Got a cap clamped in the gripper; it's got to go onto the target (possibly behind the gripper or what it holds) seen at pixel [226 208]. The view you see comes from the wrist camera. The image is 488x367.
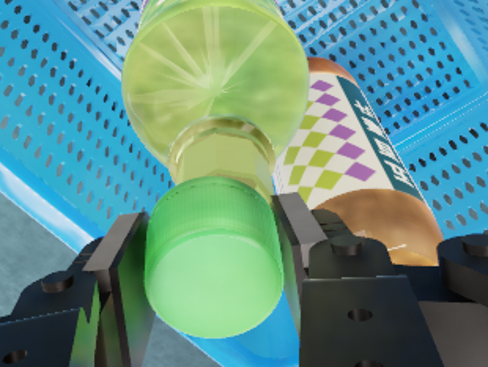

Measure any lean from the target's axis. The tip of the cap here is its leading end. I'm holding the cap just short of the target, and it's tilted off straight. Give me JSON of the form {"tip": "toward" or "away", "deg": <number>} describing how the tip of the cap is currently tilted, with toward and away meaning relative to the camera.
{"tip": "away", "deg": 8}
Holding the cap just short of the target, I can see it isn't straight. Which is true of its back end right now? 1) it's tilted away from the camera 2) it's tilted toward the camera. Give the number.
2
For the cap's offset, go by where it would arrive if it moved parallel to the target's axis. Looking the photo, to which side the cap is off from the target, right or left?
Left
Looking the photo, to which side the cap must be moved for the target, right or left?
Right
